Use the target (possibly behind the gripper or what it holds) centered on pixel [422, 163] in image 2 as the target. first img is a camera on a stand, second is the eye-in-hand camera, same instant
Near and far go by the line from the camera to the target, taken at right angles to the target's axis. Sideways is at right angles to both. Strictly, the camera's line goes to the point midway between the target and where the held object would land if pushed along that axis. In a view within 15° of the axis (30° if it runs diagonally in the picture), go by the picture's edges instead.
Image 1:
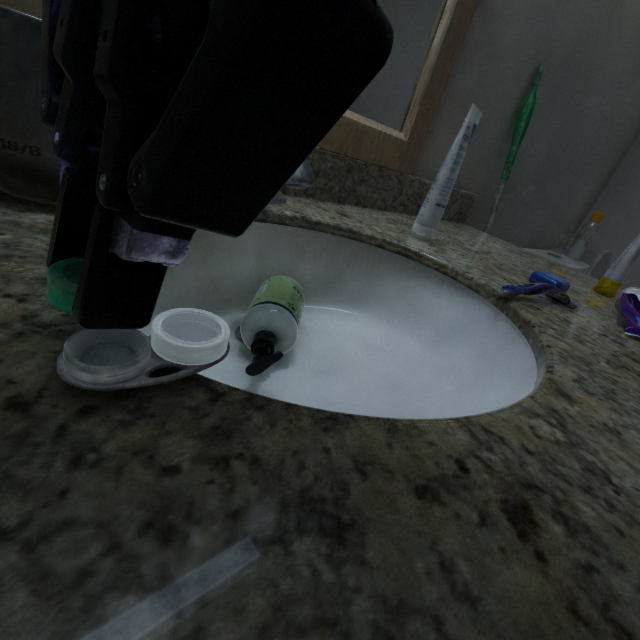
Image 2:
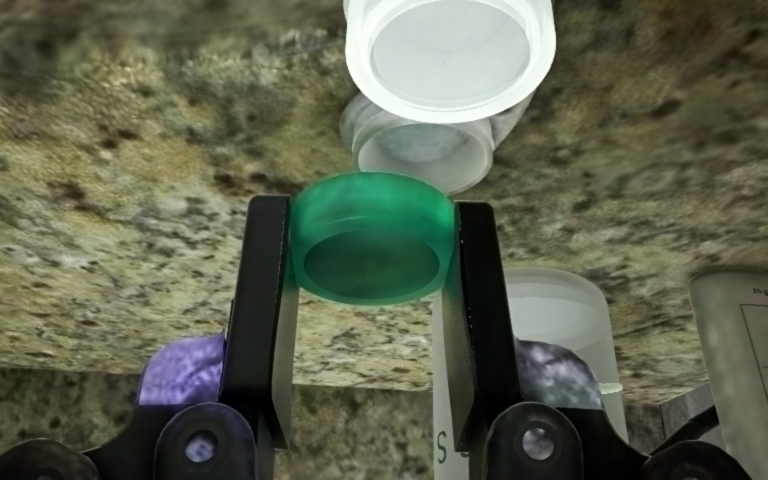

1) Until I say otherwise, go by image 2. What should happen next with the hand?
Tilt the gripped cap's rear end 6° away from the camera, pivoting on its leading end. Move the gripped cap 9 mm right and 1 mm away from the camera. Then slide it straight on.
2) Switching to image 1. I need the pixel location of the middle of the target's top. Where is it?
(109, 344)
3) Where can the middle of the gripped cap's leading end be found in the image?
(101, 298)
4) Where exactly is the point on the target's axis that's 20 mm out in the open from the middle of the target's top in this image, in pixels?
(109, 295)
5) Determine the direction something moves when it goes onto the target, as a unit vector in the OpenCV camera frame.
[-0.28, 0.84, 0.46]
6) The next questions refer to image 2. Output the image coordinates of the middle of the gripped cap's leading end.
(371, 224)
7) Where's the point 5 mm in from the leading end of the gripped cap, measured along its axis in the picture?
(371, 247)
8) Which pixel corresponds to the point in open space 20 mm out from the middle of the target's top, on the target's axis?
(423, 258)
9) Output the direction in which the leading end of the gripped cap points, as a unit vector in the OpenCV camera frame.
[-0.01, -0.84, 0.55]
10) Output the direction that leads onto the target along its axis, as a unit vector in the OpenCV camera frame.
[0.02, -0.89, 0.46]
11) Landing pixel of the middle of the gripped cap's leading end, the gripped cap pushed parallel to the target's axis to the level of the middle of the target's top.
(374, 160)
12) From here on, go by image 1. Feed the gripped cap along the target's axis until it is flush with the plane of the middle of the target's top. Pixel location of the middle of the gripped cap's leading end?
(102, 330)
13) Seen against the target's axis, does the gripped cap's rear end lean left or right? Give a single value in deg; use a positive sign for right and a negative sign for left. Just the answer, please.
+6
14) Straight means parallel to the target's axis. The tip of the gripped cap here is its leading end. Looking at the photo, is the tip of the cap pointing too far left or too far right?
It's pointing too far left.
